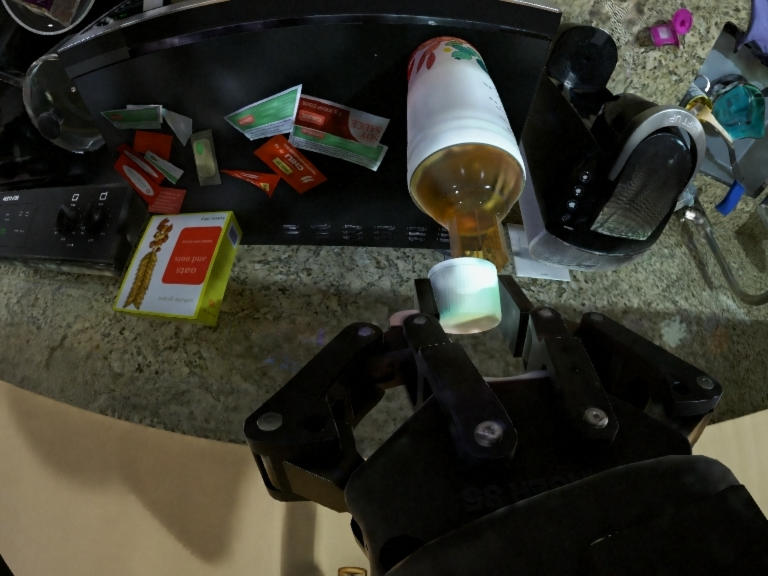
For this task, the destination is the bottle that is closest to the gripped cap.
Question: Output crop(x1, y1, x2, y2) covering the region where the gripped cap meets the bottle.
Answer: crop(390, 210, 570, 390)
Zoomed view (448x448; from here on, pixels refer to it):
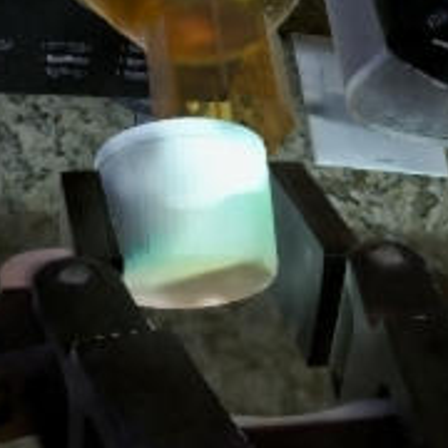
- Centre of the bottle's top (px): [225, 131]
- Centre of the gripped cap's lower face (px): [179, 157]
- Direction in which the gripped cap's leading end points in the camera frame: [0.03, -0.91, 0.41]
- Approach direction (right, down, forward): [0.03, -0.86, 0.51]
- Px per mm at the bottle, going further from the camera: 3.0
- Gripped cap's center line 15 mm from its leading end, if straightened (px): [186, 229]
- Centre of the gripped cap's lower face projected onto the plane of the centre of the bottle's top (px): [177, 136]

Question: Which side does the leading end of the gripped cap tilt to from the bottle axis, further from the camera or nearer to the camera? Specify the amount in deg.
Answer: 6° nearer

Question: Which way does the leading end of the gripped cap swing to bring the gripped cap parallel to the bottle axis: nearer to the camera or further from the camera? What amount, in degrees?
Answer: 6° further

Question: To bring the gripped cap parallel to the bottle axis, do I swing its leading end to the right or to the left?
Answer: Left
